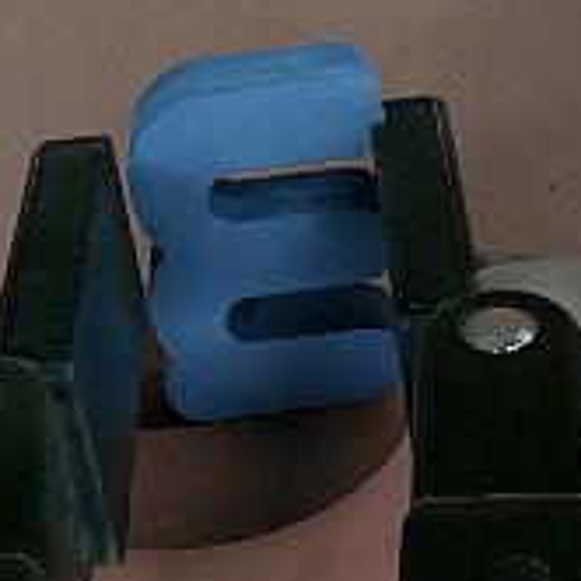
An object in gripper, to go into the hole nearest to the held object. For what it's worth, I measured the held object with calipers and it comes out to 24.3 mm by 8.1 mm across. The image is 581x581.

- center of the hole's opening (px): (200, 395)
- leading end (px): (287, 388)
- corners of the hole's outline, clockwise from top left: (78, 379), (322, 354), (327, 412), (71, 438)
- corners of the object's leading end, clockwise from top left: (182, 377), (388, 353), (397, 401), (182, 426)
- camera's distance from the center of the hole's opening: 16.9 cm
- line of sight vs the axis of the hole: 53 deg
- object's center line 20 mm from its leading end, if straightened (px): (266, 223)

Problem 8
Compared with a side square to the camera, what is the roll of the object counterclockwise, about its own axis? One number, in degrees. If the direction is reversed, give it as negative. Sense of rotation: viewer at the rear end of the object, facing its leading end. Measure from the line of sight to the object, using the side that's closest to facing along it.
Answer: -1

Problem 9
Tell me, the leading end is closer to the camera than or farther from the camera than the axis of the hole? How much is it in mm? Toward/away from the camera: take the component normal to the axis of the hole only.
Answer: 2.1 mm closer

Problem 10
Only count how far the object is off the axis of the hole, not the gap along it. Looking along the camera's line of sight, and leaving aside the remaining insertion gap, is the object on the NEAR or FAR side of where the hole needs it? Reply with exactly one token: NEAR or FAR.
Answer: NEAR
